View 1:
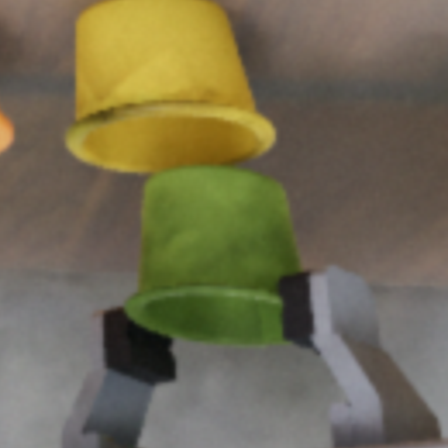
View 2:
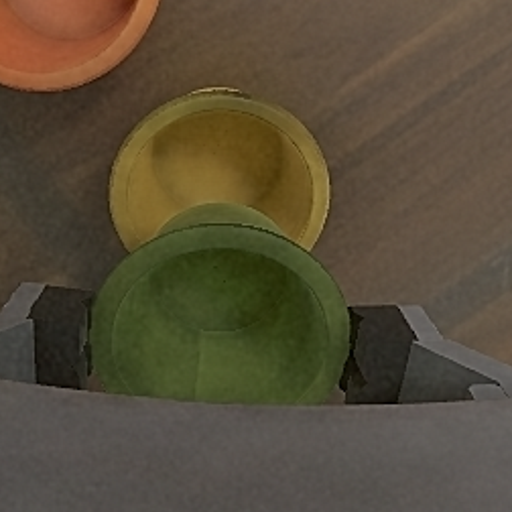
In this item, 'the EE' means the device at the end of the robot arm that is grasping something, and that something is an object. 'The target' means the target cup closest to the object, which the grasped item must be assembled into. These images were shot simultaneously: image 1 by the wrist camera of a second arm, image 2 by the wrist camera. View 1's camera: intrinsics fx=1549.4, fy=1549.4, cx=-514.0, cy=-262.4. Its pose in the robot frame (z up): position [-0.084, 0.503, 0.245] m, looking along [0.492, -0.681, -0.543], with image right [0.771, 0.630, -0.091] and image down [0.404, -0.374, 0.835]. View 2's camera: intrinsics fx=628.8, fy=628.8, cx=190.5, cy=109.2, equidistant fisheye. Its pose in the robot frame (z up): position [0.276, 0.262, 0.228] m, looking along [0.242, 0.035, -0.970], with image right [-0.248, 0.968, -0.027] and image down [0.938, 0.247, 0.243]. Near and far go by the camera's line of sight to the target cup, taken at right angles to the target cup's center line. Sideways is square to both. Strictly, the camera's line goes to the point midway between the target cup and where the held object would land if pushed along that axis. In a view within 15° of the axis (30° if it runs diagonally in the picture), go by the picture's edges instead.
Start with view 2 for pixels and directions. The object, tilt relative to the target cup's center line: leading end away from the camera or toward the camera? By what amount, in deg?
Away, 5 deg
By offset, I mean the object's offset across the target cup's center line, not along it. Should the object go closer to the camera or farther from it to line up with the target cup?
Closer
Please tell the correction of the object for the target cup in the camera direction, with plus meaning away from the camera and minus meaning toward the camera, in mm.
-15 mm
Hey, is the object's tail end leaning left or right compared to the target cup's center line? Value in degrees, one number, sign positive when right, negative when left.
-1
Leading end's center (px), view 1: [213, 187]
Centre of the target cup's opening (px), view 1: [168, 144]
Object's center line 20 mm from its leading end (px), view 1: [218, 256]
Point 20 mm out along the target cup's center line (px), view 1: [179, 213]
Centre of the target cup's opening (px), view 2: [219, 201]
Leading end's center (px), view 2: [219, 271]
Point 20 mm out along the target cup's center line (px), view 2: [221, 236]
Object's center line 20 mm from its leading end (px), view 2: [220, 308]
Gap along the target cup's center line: 9 mm
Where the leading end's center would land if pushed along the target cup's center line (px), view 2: [219, 254]
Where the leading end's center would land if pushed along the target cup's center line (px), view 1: [208, 155]
